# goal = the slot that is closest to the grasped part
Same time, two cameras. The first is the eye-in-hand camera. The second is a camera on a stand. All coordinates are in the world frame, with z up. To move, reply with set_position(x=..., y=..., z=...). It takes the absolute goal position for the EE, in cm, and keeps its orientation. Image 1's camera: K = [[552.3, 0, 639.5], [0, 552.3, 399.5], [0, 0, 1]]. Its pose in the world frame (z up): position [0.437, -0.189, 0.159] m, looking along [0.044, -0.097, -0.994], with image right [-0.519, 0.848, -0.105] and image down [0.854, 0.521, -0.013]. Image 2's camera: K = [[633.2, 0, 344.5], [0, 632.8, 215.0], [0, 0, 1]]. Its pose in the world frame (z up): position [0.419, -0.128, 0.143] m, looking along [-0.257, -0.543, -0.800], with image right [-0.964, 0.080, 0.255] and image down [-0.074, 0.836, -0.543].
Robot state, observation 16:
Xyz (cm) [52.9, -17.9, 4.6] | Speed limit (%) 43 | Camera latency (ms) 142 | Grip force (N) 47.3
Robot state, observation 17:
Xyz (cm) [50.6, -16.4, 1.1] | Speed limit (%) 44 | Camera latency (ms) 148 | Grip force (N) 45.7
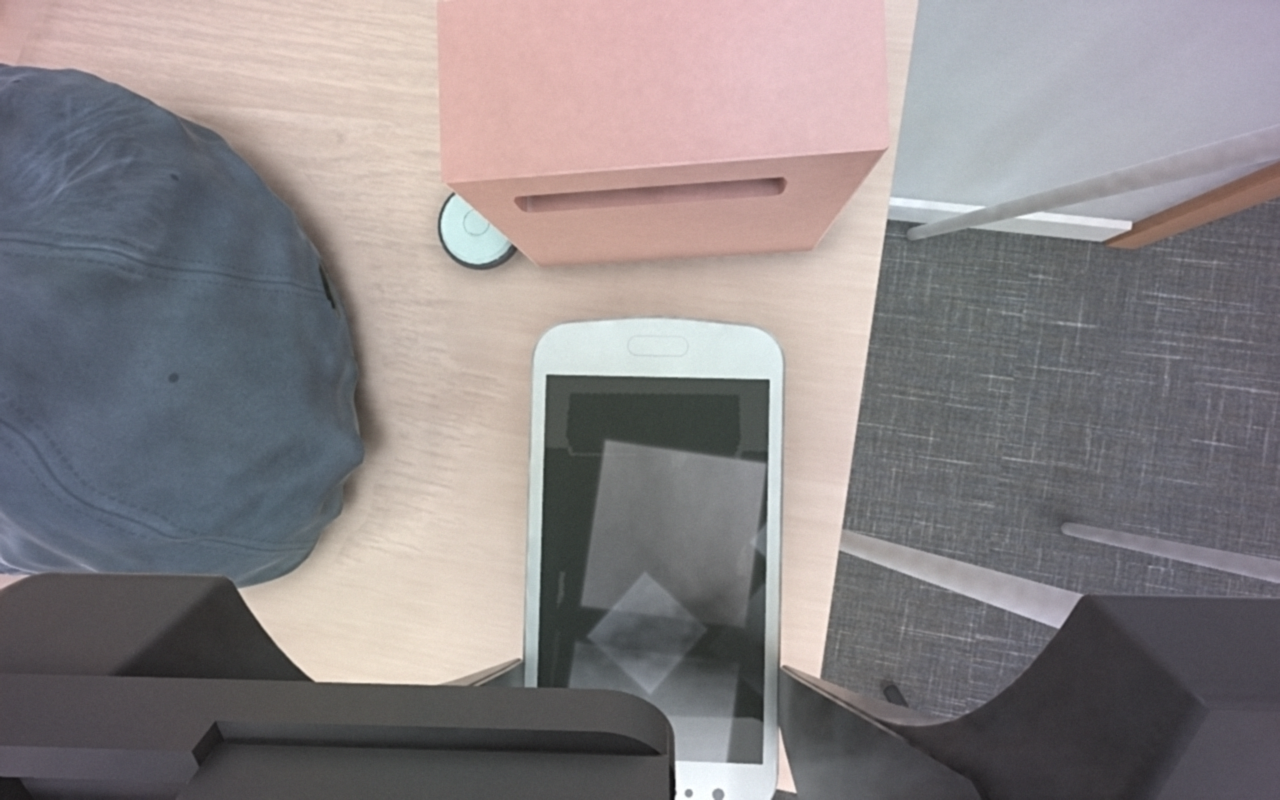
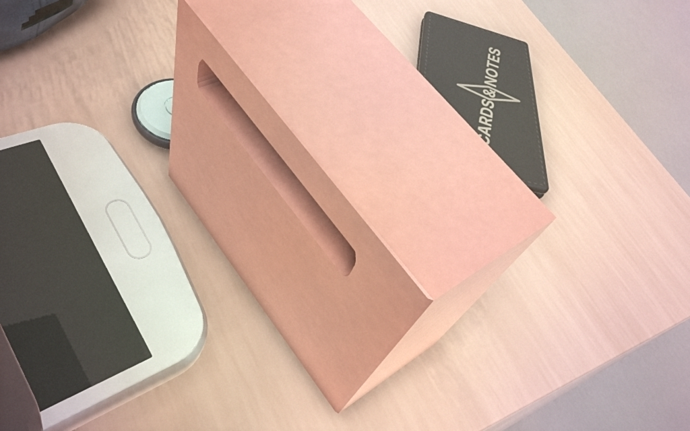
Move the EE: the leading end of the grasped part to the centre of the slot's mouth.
set_position(x=48.1, y=-18.2, z=1.5)
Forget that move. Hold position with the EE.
set_position(x=50.6, y=-16.4, z=1.1)
